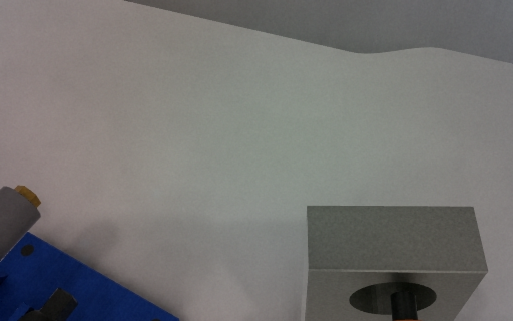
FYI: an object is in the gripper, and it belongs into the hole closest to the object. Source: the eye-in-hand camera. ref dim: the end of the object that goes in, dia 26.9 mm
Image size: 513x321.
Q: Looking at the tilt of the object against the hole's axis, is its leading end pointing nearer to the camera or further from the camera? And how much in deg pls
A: Nearer, 2°
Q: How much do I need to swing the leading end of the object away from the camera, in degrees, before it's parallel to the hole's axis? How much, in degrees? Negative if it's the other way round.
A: 2
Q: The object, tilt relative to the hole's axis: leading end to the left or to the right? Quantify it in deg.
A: Right, 1°
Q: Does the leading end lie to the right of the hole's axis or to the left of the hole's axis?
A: Right
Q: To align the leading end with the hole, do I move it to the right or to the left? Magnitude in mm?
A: Left, 4 mm
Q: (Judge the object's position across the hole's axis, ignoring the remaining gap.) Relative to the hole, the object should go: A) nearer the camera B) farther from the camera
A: B
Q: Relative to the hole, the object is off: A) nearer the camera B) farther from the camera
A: A
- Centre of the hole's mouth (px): [392, 299]
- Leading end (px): [402, 294]
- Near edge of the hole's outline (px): [389, 282]
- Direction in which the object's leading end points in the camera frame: [0.05, -0.83, 0.55]
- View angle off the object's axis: 70°
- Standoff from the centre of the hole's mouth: 1 mm
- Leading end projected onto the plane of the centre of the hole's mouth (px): [401, 290]
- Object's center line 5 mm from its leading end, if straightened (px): [404, 307]
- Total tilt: 3°
